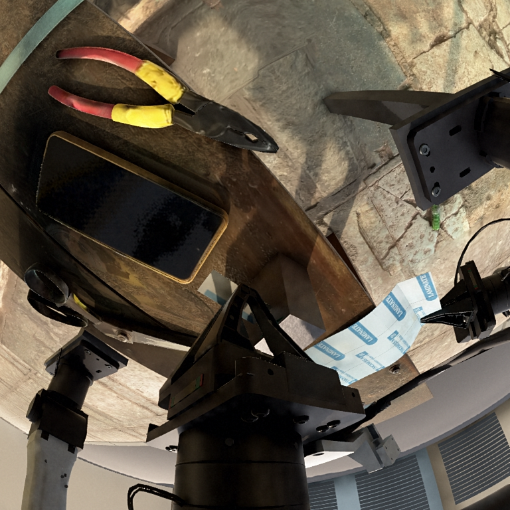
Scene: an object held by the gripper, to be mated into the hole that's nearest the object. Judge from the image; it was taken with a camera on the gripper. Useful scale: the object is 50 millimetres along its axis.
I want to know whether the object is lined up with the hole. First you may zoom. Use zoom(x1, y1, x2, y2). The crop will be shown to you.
zoom(160, 240, 300, 380)
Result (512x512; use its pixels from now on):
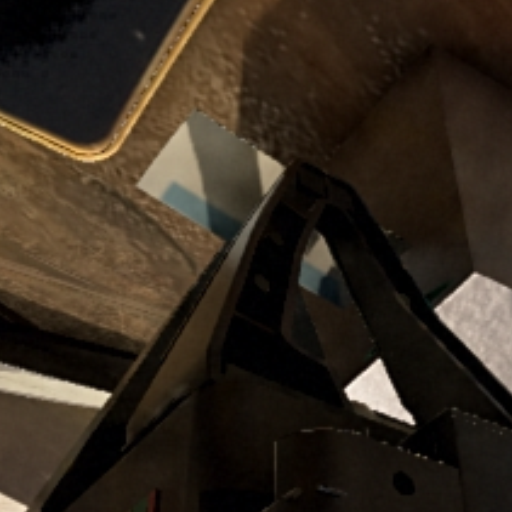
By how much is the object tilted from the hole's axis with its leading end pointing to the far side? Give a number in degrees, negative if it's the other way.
-5
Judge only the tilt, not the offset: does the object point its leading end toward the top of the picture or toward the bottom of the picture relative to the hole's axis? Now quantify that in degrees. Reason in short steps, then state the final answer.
Leading end at [377, 276]
50 mm back along its center line: [165, 146]
If it were straight, that would be at [156, 170]
The difference has a component of 26.3 px toward the top of the picture
At about 5.38 px/mm, that's 26.3 / 5.38 = 4.9 mm
Its rear end leans asin(4.9 / 50) = 6° that way, so its leading end points toward the bottom of the picture
Answer: 6° down
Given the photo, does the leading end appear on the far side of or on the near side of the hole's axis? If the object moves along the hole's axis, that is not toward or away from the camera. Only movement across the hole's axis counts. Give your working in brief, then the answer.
Leading end at [377, 276], hole at [406, 316]
Gap along the axis ≈ 1.0 mm
Pushed straight in, it lands at [382, 278]
Its miss has a component of 38.3 px to the far side
Scale that way ≈ 2.49 px/mm
Offset = 38.3 / 2.49 = 15.4 mm
Answer: Far side
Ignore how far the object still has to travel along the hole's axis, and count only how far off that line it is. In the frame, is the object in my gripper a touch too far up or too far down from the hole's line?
up
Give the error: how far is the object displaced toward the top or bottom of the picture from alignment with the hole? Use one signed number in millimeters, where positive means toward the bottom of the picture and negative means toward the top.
-4.8 mm
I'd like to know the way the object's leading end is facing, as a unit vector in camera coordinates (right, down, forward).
[0.80, 0.55, 0.24]
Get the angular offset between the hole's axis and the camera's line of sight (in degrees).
60
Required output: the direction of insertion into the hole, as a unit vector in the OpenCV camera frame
[0.82, 0.47, 0.33]
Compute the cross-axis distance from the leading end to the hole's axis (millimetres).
16.1
